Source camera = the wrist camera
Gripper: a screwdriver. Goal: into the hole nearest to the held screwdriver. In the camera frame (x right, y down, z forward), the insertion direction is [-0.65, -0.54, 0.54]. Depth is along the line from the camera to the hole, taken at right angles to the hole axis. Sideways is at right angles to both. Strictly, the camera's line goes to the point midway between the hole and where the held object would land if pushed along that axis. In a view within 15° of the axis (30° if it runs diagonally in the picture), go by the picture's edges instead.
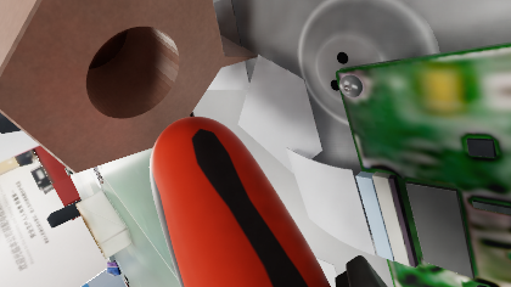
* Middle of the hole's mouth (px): (137, 75)
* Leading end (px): (182, 131)
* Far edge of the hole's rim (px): (162, 100)
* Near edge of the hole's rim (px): (104, 43)
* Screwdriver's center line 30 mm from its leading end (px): (231, 234)
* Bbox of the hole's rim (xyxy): [86, 26, 179, 118]
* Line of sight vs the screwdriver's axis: 54°
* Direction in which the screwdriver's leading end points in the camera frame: [-0.41, -0.71, 0.56]
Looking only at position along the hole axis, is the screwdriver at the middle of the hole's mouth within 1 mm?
No
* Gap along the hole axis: 15.1 mm
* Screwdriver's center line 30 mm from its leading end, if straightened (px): (263, 208)
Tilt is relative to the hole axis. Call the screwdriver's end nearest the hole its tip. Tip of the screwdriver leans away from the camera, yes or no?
Yes
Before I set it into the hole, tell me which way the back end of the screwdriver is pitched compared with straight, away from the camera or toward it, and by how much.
Toward the camera by 2°
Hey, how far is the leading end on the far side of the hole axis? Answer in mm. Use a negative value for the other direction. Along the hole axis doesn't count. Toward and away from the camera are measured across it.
11.1
